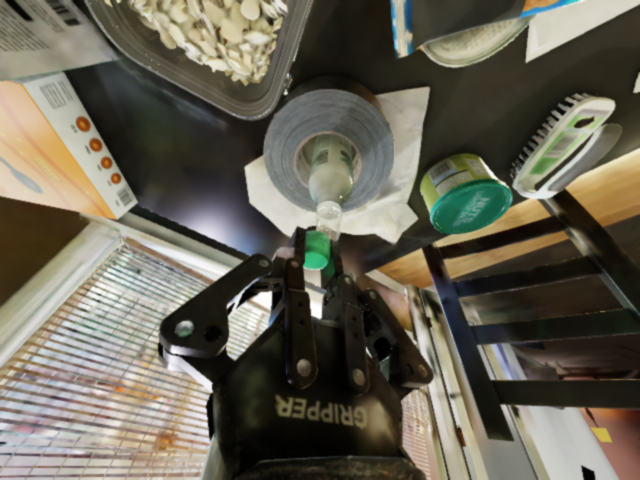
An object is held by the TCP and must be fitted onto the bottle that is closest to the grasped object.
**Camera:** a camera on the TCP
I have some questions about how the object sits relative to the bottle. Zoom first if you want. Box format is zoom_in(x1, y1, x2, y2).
zoom_in(270, 200, 370, 300)
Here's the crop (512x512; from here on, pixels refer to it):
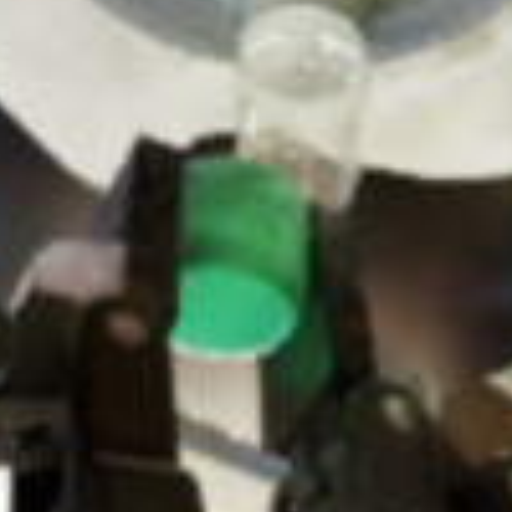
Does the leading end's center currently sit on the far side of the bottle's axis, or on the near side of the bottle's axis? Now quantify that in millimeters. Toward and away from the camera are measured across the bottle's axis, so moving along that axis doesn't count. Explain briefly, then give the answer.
Leading end at [229, 208], bottle at [294, 179]
Gap along the axis ≈ 4.5 mm
Pushed straight on, it lands at [231, 187]
Its miss has a component of 13.1 px to the far side
Scale that way ≈ 4.01 px/mm
Offset = 13.1 / 4.01 = 3.3 mm
So: far side, 3.3 mm
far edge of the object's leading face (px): [227, 255]
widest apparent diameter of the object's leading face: 157 px
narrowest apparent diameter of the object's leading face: 99 px
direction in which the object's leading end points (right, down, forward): [0.07, -0.77, 0.64]
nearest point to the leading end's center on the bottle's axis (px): [293, 201]
